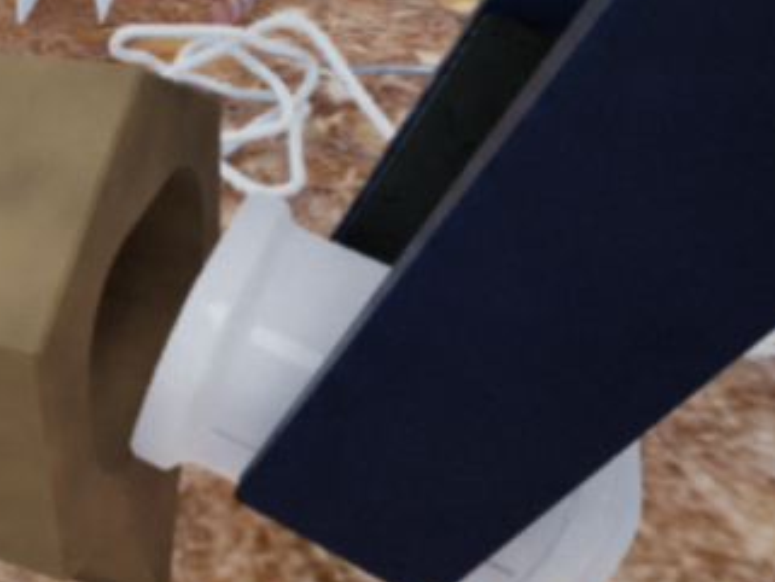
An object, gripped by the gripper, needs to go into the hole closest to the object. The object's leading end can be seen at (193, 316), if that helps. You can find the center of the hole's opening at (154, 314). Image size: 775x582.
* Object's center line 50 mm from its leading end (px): (526, 469)
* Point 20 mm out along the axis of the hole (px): (288, 342)
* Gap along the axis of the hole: 5.0 mm
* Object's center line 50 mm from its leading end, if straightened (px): (564, 392)
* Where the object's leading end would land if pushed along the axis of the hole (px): (162, 309)
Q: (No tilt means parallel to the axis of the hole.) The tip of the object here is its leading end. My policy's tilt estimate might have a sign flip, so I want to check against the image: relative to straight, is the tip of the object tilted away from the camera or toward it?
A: The tip is tilted toward the camera.
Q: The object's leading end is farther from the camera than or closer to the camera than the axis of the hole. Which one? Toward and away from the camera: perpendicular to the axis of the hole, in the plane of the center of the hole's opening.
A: Farther
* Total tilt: 16 degrees
